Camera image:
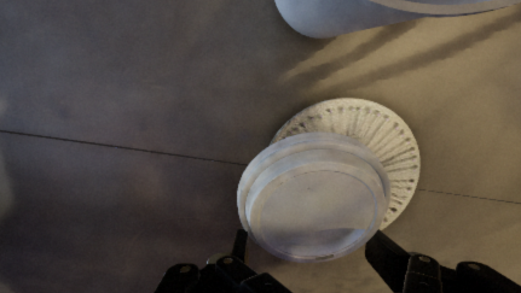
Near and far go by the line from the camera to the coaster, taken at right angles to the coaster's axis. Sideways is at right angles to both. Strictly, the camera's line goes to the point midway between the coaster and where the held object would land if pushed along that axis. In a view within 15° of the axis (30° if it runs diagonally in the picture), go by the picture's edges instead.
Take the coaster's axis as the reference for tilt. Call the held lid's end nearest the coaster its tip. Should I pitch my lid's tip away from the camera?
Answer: Yes.
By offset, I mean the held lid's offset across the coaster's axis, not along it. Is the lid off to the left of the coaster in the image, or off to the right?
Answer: It's off to the left.
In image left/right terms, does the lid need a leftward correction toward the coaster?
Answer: No
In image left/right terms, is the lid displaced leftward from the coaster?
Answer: Yes
